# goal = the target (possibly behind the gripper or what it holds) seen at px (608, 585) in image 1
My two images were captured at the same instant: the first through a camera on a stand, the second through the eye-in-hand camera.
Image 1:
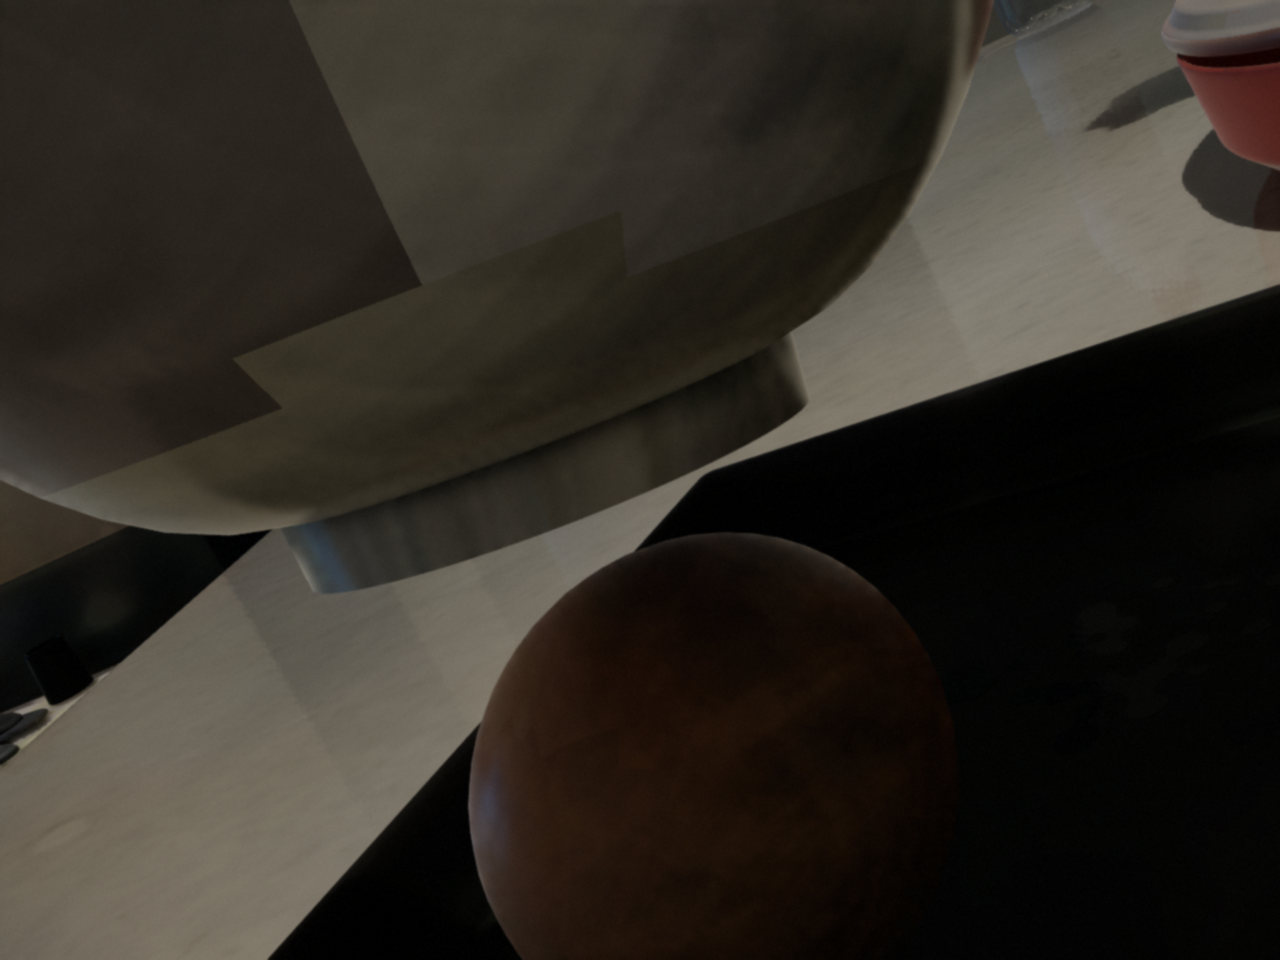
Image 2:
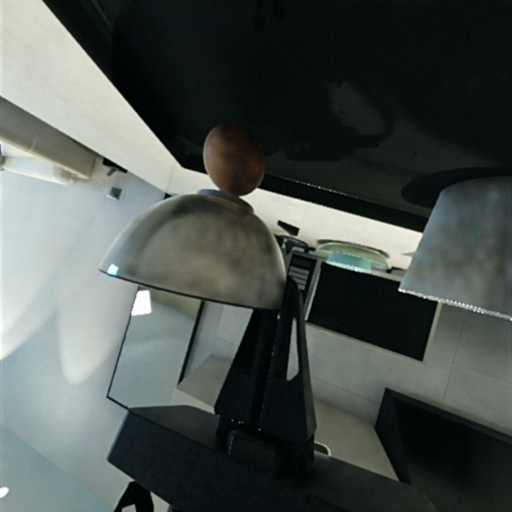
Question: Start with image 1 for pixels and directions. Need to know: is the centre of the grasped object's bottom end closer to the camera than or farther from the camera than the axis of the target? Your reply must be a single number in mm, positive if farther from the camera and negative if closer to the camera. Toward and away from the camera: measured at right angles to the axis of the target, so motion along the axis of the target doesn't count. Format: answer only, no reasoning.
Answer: -0.6
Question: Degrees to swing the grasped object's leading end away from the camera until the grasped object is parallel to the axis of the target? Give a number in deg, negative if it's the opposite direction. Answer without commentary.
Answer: 5
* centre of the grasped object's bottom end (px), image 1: [560, 487]
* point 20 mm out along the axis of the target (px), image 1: [502, 383]
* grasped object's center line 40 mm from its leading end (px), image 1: [386, 37]
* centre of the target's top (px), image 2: [228, 192]
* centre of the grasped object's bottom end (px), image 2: [225, 205]
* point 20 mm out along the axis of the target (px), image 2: [221, 217]
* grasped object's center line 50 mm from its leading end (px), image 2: [207, 269]
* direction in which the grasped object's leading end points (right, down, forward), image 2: [0.23, -0.96, 0.15]
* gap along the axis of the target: 9.8 mm
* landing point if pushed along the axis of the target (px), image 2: [229, 192]
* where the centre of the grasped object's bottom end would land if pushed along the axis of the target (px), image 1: [612, 585]
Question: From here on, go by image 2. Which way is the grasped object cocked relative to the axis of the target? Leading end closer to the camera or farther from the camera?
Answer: farther
